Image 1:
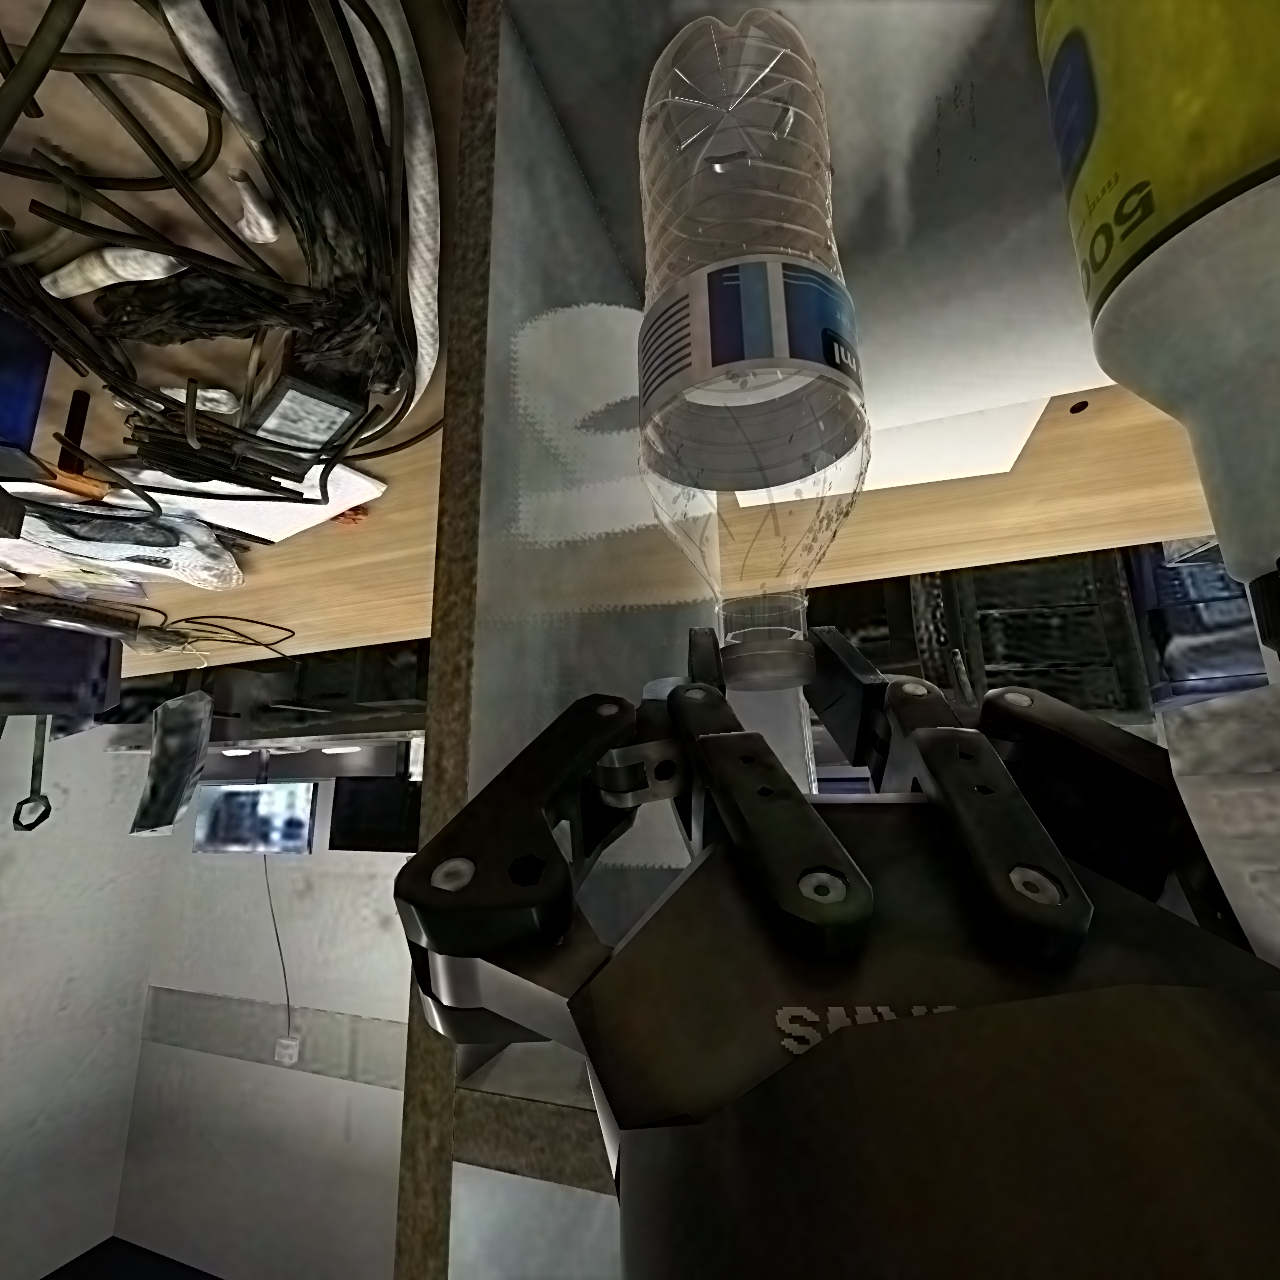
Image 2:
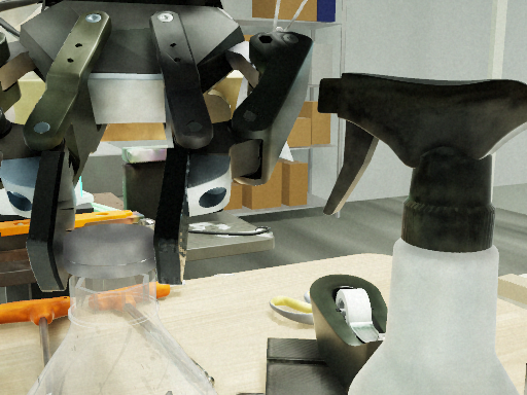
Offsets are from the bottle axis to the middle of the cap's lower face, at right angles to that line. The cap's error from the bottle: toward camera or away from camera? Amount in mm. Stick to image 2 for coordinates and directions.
Away from camera, 2 mm.

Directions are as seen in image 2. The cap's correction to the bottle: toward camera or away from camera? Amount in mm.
Toward camera, 2 mm.

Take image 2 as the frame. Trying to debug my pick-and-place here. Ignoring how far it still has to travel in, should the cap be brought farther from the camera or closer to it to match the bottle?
Closer
